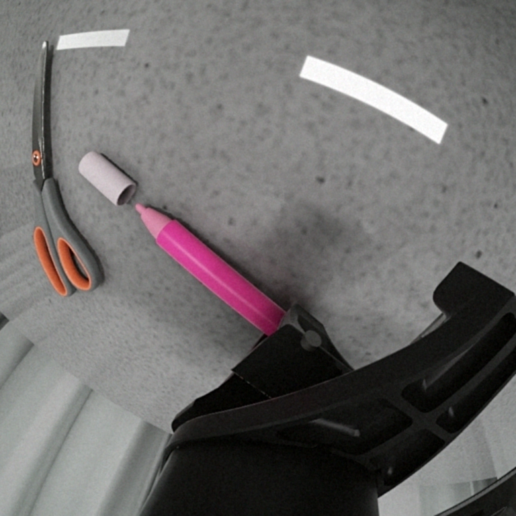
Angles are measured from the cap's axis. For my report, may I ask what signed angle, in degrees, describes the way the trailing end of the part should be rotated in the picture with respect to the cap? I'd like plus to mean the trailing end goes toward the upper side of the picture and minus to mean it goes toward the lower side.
+2°
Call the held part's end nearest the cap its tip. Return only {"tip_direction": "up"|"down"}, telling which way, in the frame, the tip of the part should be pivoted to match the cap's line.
{"tip_direction": "down"}
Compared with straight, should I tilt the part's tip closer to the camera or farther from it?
Closer to the camera.
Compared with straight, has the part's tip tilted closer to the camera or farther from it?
Farther from the camera.
